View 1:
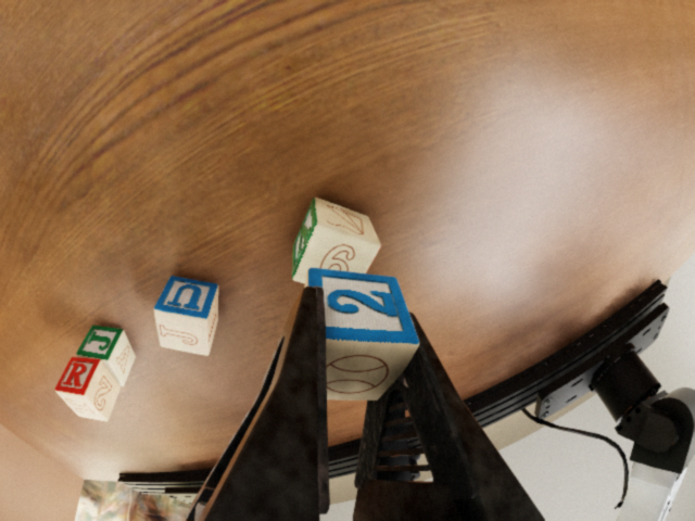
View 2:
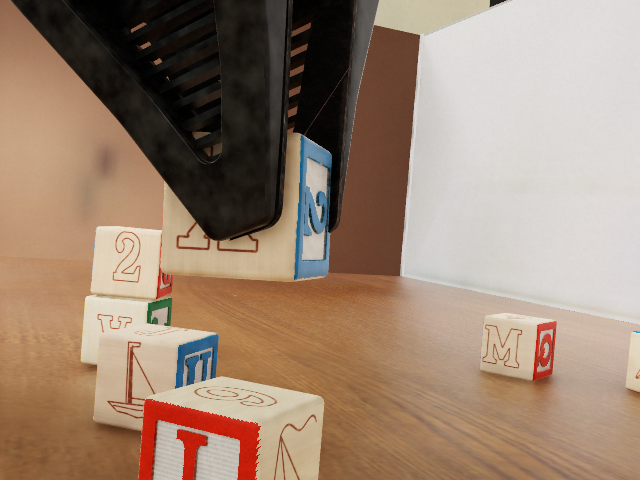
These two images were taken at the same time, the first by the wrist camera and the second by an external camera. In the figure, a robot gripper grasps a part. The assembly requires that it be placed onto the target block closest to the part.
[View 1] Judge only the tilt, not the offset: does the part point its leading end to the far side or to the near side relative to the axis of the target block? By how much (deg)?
near side, 2 degrees

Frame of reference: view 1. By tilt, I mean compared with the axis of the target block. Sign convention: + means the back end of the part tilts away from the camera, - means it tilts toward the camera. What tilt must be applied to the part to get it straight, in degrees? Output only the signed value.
-2

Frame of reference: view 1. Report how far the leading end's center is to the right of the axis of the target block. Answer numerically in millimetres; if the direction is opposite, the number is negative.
0.3

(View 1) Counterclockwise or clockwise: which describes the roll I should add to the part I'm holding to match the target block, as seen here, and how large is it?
Clockwise, 13°.

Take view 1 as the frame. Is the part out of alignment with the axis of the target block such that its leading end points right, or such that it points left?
right

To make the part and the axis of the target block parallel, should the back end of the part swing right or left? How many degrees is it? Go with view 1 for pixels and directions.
right, 2 degrees

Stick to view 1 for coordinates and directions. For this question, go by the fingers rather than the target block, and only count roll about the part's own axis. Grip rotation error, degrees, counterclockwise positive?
+12°

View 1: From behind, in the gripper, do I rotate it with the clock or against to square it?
with

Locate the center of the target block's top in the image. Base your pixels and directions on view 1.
(336, 263)

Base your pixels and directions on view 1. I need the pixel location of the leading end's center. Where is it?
(344, 304)

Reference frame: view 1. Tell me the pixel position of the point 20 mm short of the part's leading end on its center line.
(350, 348)

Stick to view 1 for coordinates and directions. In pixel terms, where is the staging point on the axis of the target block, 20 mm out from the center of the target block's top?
(341, 292)

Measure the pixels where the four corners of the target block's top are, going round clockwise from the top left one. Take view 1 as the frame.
(316, 222), (383, 245), (352, 298), (290, 281)

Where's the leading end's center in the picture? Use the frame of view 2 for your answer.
(248, 276)

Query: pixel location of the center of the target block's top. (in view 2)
(238, 395)

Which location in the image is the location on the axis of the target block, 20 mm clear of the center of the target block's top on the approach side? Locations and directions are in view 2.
(245, 307)

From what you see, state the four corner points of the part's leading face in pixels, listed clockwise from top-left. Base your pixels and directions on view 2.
(156, 274), (211, 271), (329, 278), (295, 282)

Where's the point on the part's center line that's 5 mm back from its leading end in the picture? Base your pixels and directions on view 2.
(250, 254)

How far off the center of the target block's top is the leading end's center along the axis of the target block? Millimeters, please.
27.1 mm

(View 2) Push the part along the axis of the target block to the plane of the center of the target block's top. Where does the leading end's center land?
(239, 396)

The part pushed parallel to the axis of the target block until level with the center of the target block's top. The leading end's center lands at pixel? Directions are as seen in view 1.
(336, 263)

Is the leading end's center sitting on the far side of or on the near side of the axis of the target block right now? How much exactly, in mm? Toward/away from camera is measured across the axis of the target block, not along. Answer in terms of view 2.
near side, 0.3 mm

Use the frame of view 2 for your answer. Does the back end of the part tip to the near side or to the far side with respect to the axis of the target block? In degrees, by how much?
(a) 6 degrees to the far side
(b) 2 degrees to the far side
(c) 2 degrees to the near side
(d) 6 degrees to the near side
b

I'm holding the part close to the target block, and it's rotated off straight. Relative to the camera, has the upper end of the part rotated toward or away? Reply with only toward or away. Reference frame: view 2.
away
